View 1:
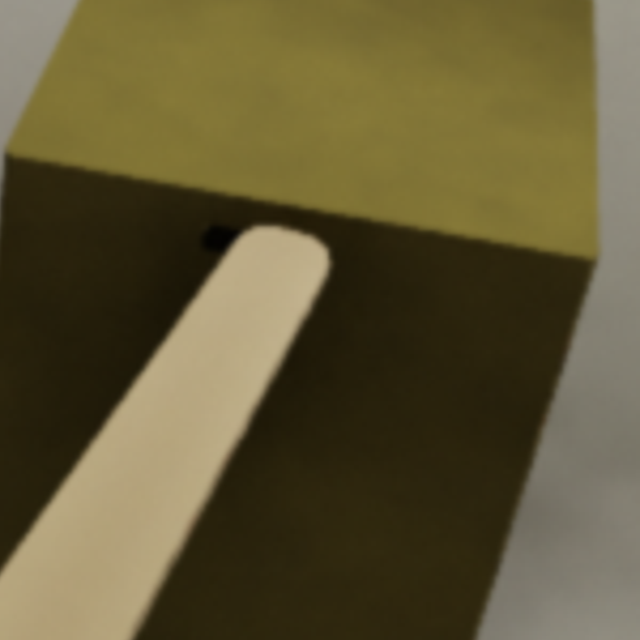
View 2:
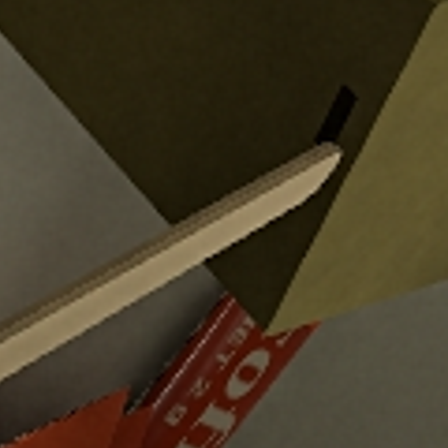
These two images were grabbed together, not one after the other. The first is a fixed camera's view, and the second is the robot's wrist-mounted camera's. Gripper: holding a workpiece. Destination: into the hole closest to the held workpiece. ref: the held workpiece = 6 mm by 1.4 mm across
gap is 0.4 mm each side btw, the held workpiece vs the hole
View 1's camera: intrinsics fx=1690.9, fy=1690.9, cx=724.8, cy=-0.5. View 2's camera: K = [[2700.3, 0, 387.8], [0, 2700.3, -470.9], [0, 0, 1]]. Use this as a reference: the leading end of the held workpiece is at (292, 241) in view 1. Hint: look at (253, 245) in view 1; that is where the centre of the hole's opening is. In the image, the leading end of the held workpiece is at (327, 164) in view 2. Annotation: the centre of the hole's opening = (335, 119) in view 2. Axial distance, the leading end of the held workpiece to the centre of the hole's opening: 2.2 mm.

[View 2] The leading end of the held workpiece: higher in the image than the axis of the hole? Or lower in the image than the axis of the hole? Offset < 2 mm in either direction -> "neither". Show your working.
Leading end at (327, 164), hole at (335, 119)
Gap along the axis ≈ 2.2 mm
Pushed straight in, it lands at (343, 160)
Its miss has a component of 41.6 px toward the bottom of the picture
Scale that way ≈ 11.7 px/mm
Offset = 41.6 / 11.7 = 3.6 mm
Final answer: Lower
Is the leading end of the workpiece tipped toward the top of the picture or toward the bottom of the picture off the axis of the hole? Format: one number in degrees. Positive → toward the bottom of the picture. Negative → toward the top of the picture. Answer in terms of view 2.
-7
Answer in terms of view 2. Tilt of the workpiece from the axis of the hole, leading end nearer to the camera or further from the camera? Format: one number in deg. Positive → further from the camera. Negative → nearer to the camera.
16
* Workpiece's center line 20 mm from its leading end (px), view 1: (206, 381)
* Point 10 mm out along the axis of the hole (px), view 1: (226, 349)
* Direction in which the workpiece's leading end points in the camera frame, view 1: [-0.02, -0.23, 0.97]
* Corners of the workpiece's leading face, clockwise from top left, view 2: (336, 137), (348, 147), (317, 191), (306, 180)
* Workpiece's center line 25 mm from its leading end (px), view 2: (193, 241)
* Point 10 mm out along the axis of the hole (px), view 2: (256, 137)
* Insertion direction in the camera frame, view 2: [0.65, 0.01, 0.76]
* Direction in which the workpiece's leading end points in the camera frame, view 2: [0.40, -0.02, 0.92]
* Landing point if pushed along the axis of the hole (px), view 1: (297, 220)
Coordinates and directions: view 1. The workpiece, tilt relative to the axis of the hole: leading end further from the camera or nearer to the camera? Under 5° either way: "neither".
Further
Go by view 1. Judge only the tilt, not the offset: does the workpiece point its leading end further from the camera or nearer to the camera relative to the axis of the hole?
Further
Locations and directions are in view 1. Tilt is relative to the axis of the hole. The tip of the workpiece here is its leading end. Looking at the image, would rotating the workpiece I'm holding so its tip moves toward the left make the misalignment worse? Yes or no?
No
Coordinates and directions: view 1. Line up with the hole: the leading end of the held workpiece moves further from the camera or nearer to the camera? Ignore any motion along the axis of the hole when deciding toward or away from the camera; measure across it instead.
Further
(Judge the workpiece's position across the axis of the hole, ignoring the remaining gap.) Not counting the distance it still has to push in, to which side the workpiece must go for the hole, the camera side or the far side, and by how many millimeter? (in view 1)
To the far side, 2.7 mm.
